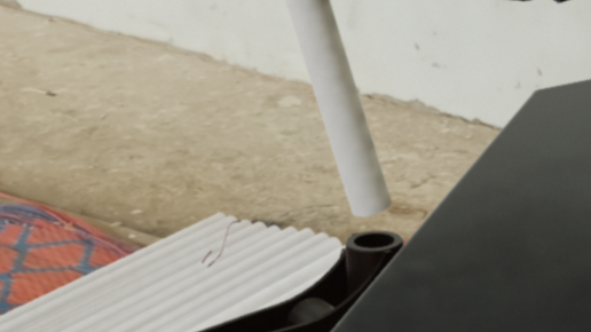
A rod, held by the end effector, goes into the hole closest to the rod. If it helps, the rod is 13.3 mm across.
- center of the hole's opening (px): [374, 241]
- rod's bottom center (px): [371, 207]
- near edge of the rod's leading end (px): [372, 215]
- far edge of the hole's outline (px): [373, 233]
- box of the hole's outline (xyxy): [354, 233, 394, 248]
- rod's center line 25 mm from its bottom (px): [350, 138]
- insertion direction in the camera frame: [0.08, 0.95, 0.29]
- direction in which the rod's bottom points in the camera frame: [0.30, 0.91, 0.30]
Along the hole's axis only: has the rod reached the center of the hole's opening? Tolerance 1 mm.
no
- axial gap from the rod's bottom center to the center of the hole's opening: 13.0 mm
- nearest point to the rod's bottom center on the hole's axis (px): [371, 204]
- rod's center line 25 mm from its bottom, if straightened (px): [367, 135]
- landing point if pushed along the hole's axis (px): [374, 244]
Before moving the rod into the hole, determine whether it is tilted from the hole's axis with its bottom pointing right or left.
right
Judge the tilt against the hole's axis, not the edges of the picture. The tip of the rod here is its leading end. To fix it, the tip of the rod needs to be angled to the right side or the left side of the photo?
It needs to be angled to the left side.
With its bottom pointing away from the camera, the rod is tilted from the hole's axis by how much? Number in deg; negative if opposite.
+1.7
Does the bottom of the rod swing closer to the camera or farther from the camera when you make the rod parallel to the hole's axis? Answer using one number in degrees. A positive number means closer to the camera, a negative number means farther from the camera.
+1.7
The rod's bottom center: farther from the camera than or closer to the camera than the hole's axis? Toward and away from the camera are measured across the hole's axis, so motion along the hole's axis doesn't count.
closer
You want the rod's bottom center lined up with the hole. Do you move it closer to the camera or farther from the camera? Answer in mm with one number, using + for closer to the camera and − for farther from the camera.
-3.2
